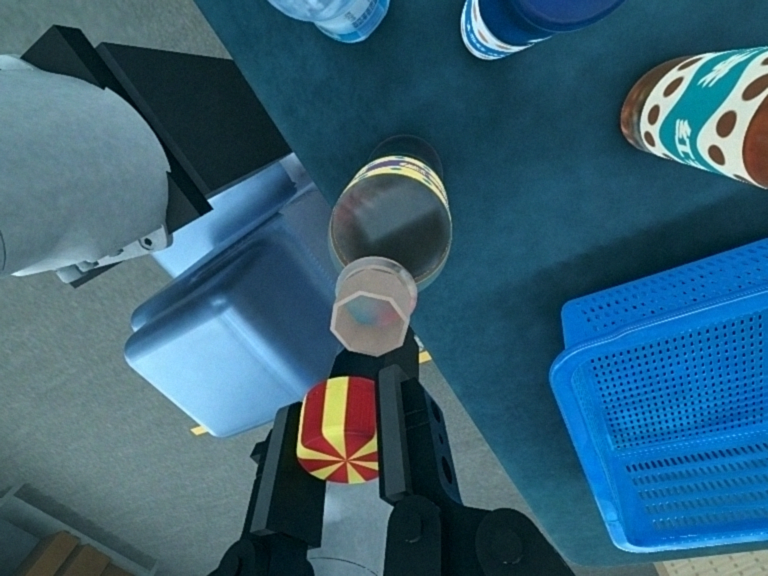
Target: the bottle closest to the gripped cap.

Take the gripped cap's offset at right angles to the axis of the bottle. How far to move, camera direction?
27.0 mm toward the camera.

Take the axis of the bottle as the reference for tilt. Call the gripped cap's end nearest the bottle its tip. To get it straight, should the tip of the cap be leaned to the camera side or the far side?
Lean it 3° to the far side.

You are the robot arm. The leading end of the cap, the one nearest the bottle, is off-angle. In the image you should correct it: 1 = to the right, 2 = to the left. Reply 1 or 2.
1

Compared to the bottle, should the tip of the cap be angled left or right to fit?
Right.

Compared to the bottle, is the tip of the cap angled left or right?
Left.
